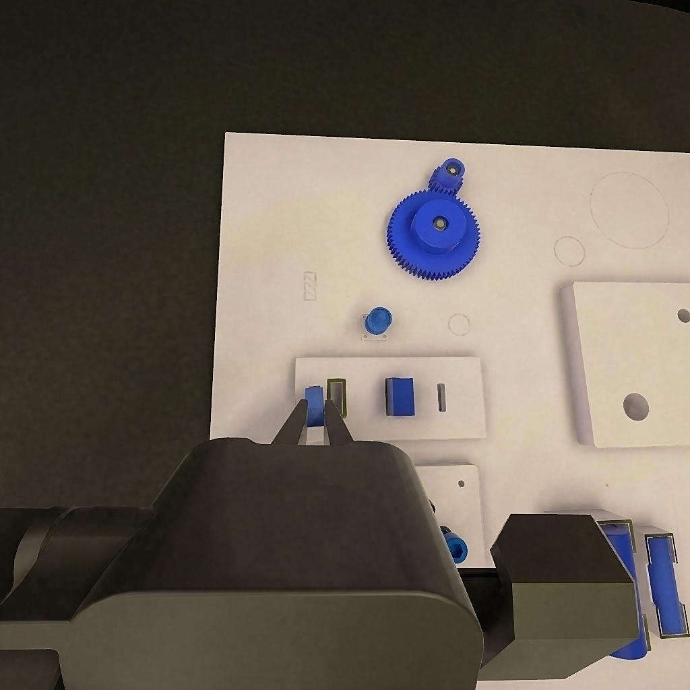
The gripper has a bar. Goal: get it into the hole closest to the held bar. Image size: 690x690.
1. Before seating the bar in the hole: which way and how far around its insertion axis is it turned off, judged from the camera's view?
counterclockwise 6°
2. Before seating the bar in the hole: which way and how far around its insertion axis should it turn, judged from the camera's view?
clockwise 6°
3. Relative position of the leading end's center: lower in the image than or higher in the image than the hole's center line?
lower
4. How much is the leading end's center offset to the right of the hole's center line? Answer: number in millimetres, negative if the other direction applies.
-12.0
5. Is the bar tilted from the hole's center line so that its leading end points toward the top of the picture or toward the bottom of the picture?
up
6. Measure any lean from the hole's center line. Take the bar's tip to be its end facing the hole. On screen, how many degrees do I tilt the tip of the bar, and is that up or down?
17°, down
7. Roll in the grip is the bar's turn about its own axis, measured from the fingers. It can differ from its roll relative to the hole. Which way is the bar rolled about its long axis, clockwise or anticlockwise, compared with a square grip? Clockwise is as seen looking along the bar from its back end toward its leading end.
anticlockwise
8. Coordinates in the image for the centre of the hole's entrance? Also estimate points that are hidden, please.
(336, 398)
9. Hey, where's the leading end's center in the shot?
(316, 401)
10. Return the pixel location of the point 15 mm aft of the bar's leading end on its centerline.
(315, 409)
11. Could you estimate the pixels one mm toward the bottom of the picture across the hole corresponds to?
1.7
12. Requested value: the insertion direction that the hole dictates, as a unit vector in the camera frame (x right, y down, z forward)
[-0.07, 0.17, 0.98]
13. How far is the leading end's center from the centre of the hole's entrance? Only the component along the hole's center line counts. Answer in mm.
Hard to tell when looking along the axis: roughly 0 to 15 mm. A side view would settle it.
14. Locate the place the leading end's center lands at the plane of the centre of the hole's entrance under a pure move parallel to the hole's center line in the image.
(316, 401)
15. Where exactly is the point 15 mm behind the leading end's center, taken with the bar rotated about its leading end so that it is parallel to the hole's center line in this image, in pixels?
(316, 401)
